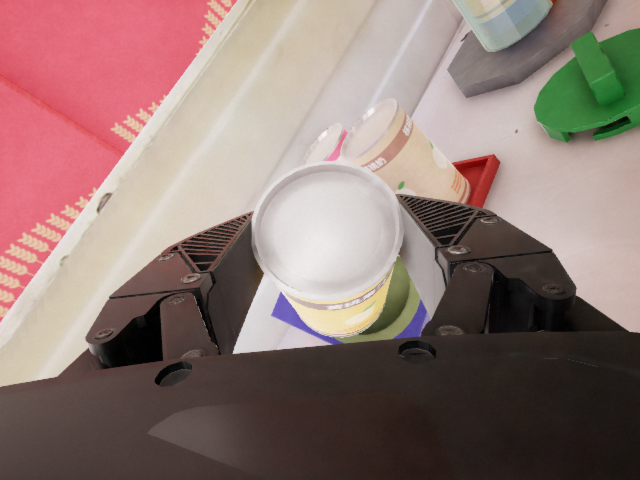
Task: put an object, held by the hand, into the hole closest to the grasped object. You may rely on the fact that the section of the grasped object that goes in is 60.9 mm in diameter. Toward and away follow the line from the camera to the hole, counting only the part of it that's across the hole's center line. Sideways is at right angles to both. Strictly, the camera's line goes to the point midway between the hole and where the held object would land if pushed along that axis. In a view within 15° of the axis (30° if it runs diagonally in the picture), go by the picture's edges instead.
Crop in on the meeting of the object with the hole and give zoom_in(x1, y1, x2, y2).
zoom_in(150, 90, 540, 480)
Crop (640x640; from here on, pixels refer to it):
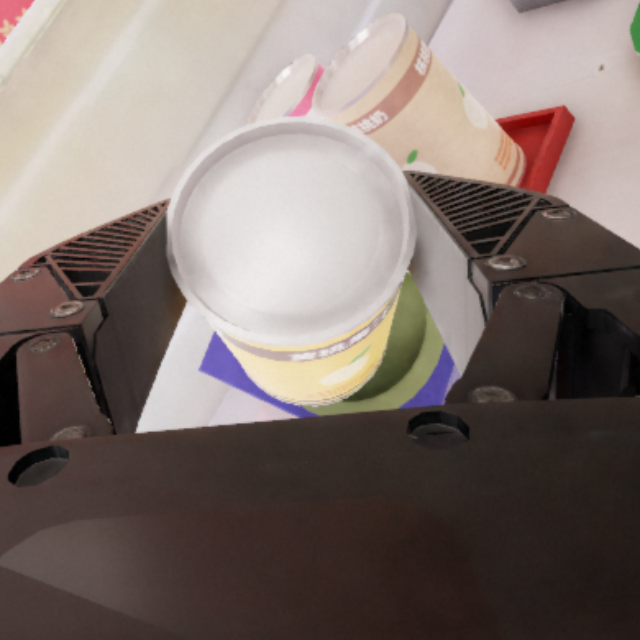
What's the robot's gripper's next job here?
Tilt the object's rear end 14° toward the bottom of the picture and 16° to the far side, pivoting on its leading end. Shift the object 9 mm toward the top of the picture and 5 mm to the near side. Then push it straight in.
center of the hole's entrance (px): (348, 321)
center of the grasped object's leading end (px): (309, 326)
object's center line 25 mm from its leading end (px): (305, 306)
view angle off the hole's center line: 23°
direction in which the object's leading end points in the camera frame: [0.11, 0.41, 0.91]
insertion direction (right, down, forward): [0.45, 0.31, 0.84]
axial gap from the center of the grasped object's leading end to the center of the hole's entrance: 20 mm
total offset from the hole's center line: 10 mm
